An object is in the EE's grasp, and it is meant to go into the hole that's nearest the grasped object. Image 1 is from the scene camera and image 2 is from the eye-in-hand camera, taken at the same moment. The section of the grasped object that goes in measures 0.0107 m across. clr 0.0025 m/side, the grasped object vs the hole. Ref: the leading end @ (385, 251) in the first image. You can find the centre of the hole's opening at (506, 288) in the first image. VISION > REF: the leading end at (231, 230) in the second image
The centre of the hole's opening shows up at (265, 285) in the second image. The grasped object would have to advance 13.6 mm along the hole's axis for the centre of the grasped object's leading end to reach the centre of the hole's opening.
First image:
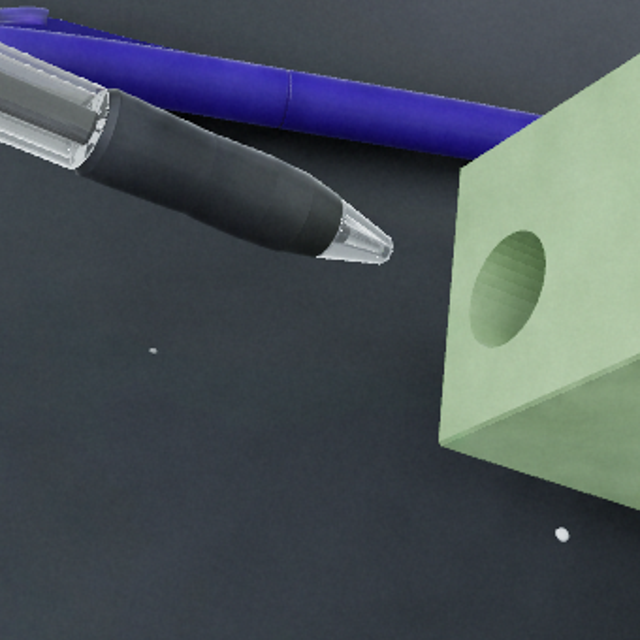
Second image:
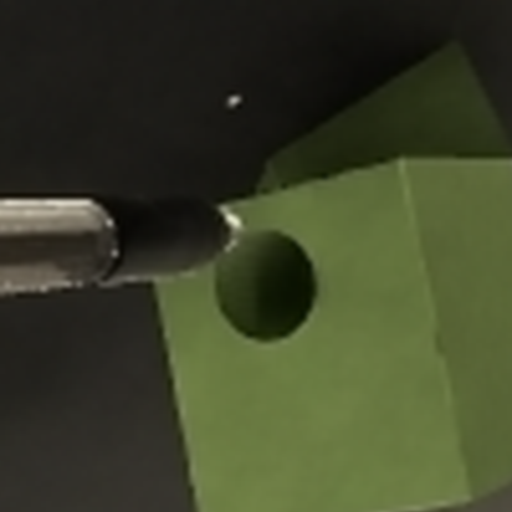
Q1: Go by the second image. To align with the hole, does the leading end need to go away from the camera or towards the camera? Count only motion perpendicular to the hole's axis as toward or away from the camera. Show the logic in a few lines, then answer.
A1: The second image: leading end at (231, 230), hole at (265, 285)
The first image: leading end at (385, 251), hole at (506, 288)
Let g be the gap along the axis, d the offset away from the second image's camera, and s the offset downward in the second image
s ≈ -7.9 mm
In the second image it looks 3.6 mm out along the axis: 0.43 g + 0.9 d + 0.03 s = 3.6
In the first image it looks 15.8 mm out along the axis: 0.85 g - 0.22 d - 0.48 s = 15.8
Solving: g = 13.6 mm, d = -2.2 mm
So: Away

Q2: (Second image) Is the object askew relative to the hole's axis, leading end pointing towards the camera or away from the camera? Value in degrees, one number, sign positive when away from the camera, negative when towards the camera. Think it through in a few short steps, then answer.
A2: If it were straight, the object would be seen about 26° from end-on
It's seen about 26° from end-on
Its tail end leans 26 - 26 = 0°
So: 0

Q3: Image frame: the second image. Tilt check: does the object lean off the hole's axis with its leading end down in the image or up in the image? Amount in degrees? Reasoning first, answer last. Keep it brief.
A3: Leading end at (231, 230)
50 mm back along its center line: (35, 244)
If it were straight, that would be at (30, 241)
The difference has a component of 3.5 px down in the image
At about 9.12 px/mm, that's 3.5 / 9.12 = 0.4 mm
Its tail end leans asin(0.4 / 50) = 0° that way
So: 0 degrees
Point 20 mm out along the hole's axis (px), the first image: (374, 235)
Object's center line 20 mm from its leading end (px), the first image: (246, 193)
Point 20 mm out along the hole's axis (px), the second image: (199, 293)
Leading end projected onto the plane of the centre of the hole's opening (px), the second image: (274, 227)
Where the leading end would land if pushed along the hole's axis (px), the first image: (472, 285)

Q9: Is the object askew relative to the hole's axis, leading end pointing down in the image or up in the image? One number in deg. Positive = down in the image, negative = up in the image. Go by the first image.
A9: 1

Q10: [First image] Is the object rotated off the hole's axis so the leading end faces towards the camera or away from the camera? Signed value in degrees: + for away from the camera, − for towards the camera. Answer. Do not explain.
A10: 0
